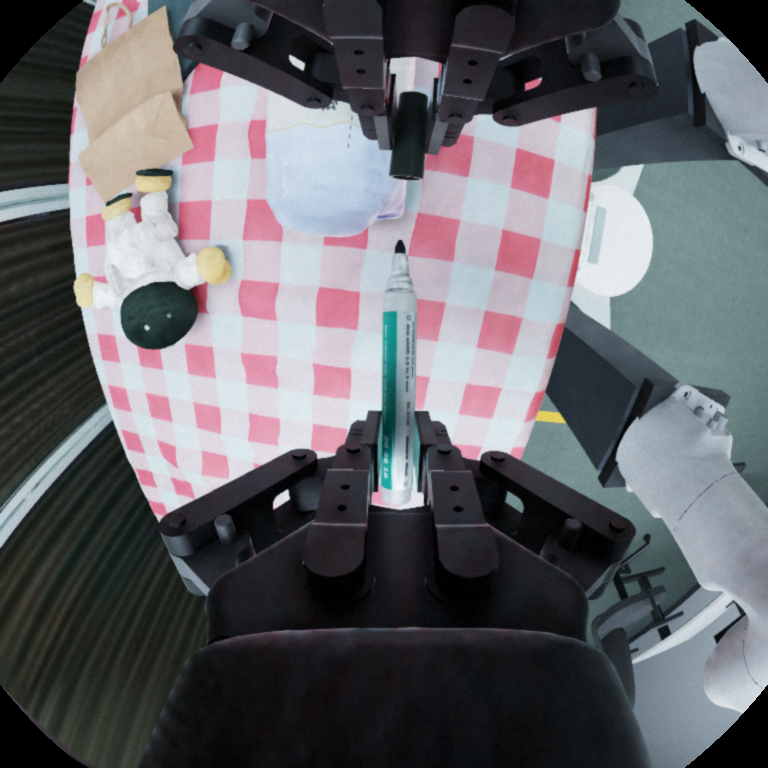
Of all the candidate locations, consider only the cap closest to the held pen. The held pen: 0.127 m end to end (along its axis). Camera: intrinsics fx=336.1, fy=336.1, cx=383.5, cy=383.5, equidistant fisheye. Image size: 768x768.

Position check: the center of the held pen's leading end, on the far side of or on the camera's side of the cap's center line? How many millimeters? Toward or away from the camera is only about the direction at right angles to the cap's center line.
Hard to tell from this view: somewhere between 14.0 mm to the camera's side and 4.0 mm to the far side. A closer look or another angle would help.
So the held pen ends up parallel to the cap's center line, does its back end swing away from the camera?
yes
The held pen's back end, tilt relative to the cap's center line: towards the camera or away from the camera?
towards
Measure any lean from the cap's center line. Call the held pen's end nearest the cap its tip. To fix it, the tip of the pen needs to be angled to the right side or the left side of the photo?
It needs to be angled to the right side.
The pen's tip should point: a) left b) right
b
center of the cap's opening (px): [406, 178]
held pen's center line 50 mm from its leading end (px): [399, 344]
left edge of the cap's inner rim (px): [392, 176]
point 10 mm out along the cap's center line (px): [404, 198]
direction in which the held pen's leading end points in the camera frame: [0.01, -0.99, -0.10]
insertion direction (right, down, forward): [0.08, -0.88, -0.48]
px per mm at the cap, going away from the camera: 0.2
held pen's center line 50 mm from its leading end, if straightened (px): [391, 337]
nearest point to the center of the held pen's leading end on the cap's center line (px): [400, 239]
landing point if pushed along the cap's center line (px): [406, 177]
